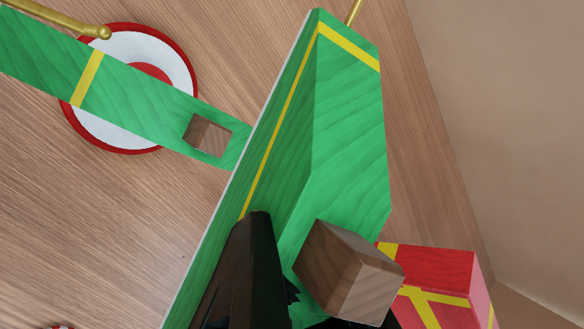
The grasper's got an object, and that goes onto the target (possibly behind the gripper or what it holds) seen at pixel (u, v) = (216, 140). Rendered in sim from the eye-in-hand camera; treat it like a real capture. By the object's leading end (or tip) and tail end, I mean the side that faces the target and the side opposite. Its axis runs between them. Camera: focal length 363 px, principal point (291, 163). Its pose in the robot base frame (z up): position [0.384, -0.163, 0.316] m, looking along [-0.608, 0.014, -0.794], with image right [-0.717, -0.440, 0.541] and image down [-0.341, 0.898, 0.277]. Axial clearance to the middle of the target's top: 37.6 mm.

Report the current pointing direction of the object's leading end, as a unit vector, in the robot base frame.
[-0.18, -0.04, -0.98]
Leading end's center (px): (262, 188)
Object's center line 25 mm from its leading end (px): (287, 213)
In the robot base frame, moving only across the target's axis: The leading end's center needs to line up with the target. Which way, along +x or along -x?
+x
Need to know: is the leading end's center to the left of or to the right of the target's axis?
Right
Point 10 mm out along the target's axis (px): (225, 146)
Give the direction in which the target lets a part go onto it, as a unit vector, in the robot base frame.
[0.00, 0.00, -1.00]
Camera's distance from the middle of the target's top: 16.4 cm
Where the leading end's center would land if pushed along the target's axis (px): (222, 161)
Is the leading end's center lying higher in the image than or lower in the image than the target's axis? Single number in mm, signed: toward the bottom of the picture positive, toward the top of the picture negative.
+10
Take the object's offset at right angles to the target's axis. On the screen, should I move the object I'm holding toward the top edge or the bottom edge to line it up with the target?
top
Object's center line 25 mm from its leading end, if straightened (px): (300, 214)
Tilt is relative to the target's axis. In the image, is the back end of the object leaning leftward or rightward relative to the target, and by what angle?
Leftward, 10°
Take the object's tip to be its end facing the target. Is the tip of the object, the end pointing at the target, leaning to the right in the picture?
Yes
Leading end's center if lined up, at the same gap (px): (255, 164)
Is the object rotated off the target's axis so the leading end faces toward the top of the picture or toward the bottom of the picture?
Down
